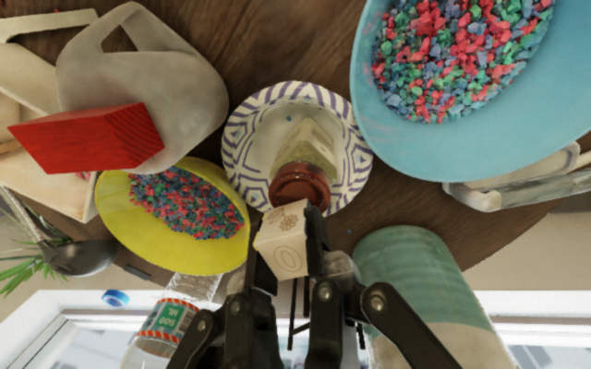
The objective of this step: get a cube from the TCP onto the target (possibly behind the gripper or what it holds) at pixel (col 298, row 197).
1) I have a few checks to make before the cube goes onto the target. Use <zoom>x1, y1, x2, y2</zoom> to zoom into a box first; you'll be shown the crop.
<zoom>230, 130, 370, 270</zoom>
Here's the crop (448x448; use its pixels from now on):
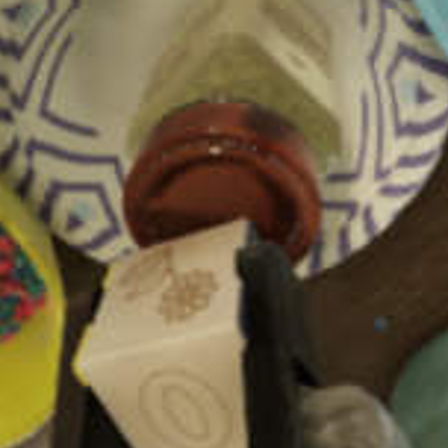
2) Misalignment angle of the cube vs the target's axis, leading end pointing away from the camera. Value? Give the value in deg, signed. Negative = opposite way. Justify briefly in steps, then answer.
Leading end at (209, 294)
20 mm back along its center line: (197, 367)
If it were straight, that would be at (198, 373)
The difference has a component of 5.4 px toward the camera
At about 3.82 px/mm, that's 5.4 / 3.82 = 1.4 mm
Its back end leans asin(1.4 / 20) = 4° that way, so its leading end points away from the camera
Answer: +4
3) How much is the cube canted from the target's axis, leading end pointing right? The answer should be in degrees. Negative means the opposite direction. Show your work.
Leading end at (209, 294)
20 mm back along its center line: (197, 367)
If it were straight, that would be at (198, 373)
The difference has a component of 1.8 px left
At about 5.68 px/mm, that's 1.8 / 5.68 = 0.3 mm
Its back end leans asin(0.3 / 20) = 1° that way, so its leading end points right
Answer: +1
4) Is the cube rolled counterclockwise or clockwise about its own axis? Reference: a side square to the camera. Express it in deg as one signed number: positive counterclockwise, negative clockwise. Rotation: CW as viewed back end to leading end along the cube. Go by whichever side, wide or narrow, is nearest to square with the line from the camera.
+31
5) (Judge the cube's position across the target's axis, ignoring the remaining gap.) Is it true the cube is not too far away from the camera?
No
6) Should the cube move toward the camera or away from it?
toward
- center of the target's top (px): (220, 216)
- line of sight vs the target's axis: 37°
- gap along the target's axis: 17.7 mm
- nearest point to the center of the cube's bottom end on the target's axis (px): (212, 270)
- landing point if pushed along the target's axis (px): (217, 239)
